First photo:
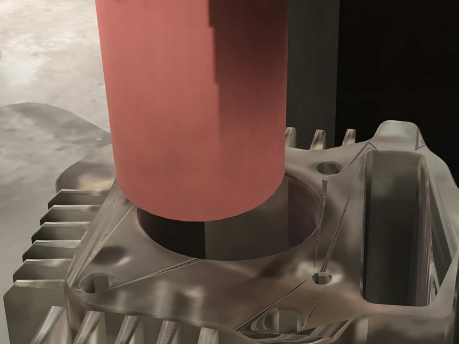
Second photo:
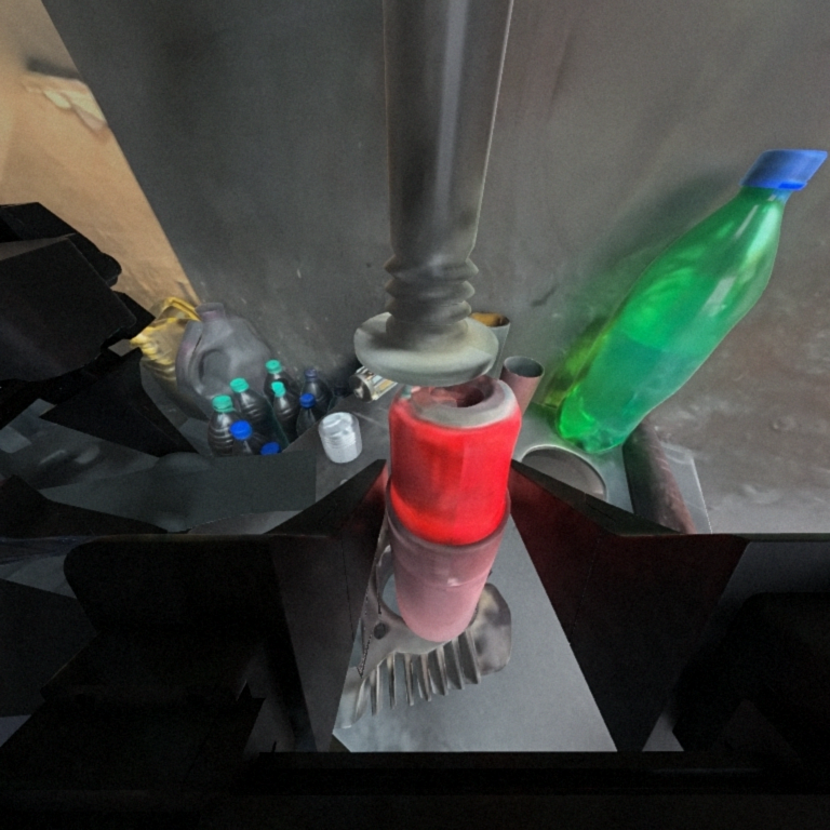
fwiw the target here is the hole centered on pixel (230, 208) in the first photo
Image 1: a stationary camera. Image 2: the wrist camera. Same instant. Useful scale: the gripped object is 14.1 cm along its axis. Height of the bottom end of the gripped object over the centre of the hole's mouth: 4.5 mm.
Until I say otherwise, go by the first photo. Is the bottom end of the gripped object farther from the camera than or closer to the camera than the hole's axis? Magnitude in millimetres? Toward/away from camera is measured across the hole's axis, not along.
Farther, 14.8 mm
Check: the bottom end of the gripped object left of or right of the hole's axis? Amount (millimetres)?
Left, 7.7 mm
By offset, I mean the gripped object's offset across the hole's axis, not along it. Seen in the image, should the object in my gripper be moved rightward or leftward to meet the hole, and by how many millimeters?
Rightward, 7.7 mm
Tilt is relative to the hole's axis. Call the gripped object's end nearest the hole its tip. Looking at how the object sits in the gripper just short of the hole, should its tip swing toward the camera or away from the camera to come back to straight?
Its tip should swing 8° toward the camera.
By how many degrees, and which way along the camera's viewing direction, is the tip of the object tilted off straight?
8° away from the camera
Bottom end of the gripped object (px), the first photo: (200, 166)
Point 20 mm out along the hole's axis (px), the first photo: (229, 141)
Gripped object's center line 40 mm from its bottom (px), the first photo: (194, 39)
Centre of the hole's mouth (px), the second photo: (414, 572)
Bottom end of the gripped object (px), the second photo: (435, 591)
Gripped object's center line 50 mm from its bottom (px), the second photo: (440, 549)
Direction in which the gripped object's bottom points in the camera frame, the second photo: [0.00, 0.81, 0.59]
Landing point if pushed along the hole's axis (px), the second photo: (434, 593)
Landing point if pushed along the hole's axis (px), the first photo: (200, 181)
